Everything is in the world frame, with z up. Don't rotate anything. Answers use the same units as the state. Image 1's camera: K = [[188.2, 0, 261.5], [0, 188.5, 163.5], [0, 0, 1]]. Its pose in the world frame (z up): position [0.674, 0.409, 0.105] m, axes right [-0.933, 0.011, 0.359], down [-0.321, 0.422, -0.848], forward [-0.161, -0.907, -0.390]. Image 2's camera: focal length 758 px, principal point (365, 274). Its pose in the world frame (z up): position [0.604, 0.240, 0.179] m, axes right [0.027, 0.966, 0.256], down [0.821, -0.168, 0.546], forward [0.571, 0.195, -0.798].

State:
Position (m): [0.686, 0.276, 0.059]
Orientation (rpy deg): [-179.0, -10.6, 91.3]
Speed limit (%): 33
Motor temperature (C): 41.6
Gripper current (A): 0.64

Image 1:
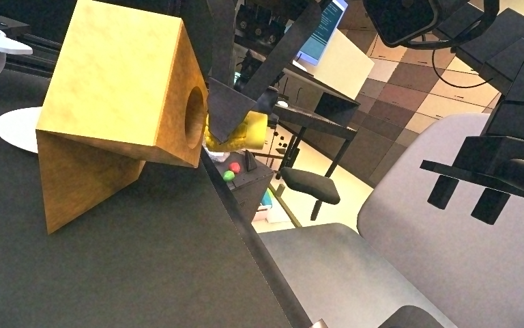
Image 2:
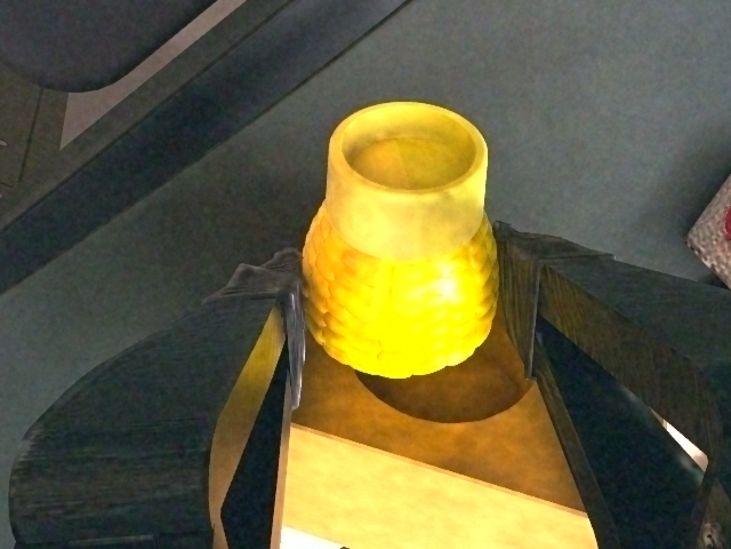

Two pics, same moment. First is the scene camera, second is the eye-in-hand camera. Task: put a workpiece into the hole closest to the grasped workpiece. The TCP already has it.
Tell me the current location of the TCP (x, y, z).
[0.686, 0.276, 0.059]
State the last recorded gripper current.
0.64 A
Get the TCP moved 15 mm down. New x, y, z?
[0.686, 0.276, 0.044]
